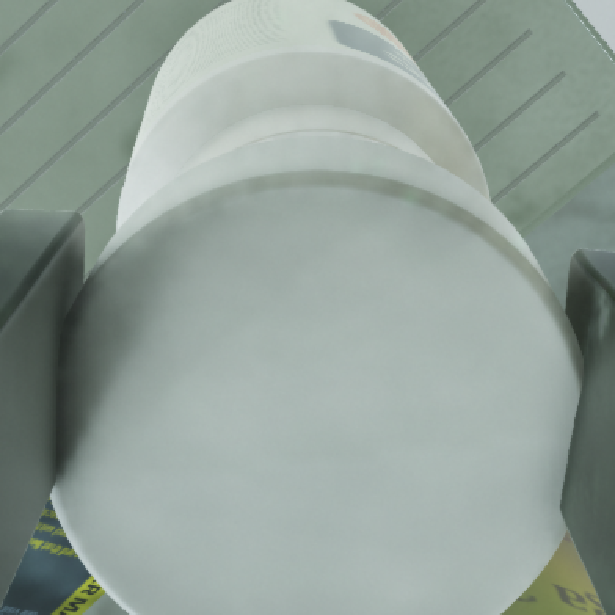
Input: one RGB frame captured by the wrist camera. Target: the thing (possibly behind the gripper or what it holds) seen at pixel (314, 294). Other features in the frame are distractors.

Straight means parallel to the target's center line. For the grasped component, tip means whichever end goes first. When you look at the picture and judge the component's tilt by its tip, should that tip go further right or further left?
The tip should go further left.

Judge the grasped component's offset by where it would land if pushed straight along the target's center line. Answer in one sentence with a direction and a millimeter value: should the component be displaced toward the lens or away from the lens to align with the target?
It should be displaced 4 mm away from the lens.

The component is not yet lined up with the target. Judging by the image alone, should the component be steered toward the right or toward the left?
Toward the right

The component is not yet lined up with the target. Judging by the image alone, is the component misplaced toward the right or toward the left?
Toward the left

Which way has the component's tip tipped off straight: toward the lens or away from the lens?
Away from the lens, by 2°.
